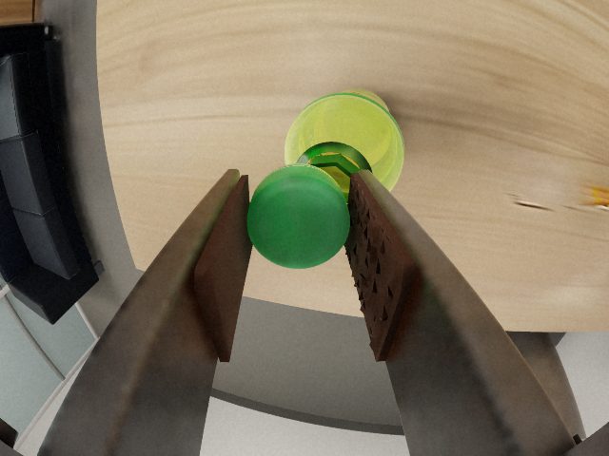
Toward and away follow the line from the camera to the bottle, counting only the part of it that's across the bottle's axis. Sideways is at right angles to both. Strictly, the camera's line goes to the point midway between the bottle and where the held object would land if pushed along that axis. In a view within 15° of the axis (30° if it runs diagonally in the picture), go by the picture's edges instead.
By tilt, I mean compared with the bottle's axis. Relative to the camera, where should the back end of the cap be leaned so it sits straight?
Away from the camera
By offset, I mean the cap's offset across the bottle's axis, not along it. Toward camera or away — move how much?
4 mm toward the camera.
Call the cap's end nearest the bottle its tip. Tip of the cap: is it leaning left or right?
Left.
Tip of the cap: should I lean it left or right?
Right.
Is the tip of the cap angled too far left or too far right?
Too far left
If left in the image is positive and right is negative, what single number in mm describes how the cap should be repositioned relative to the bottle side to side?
-7 mm
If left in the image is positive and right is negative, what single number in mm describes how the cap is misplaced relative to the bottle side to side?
+7 mm
